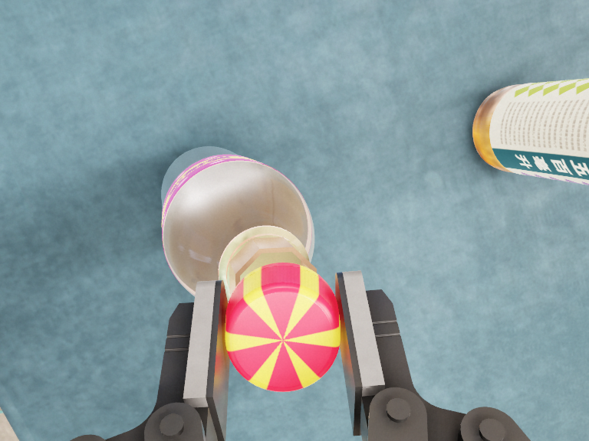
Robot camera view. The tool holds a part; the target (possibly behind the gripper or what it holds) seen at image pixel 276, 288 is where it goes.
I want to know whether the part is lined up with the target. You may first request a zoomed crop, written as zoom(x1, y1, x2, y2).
zoom(210, 200, 410, 400)
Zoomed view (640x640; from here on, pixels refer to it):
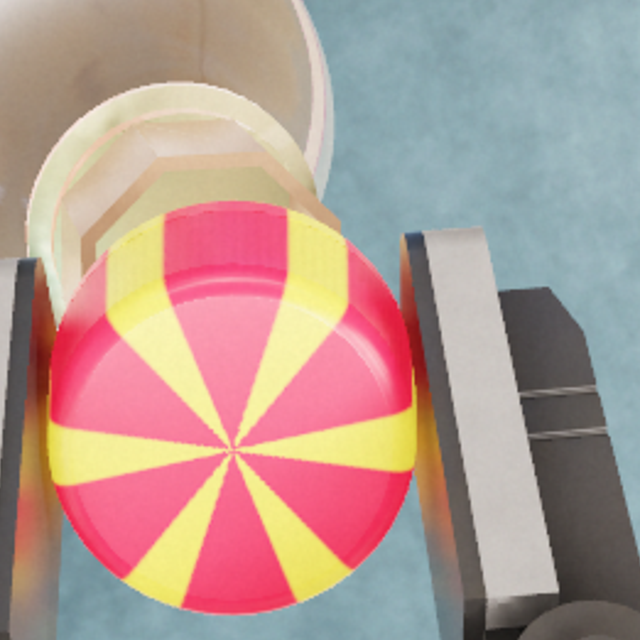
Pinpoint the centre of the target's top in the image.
(213, 282)
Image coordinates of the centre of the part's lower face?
(232, 373)
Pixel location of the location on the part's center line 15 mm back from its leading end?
(232, 436)
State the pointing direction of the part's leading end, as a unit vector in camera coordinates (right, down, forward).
[-0.02, -0.17, 0.98]
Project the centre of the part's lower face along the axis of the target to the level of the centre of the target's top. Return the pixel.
(213, 343)
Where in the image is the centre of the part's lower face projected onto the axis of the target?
(232, 309)
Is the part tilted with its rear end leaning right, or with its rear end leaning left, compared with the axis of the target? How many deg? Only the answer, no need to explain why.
left, 12°
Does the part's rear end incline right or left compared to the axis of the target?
left
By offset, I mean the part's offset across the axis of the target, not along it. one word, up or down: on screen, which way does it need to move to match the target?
up
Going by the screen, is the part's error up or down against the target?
The error is down on the screen.
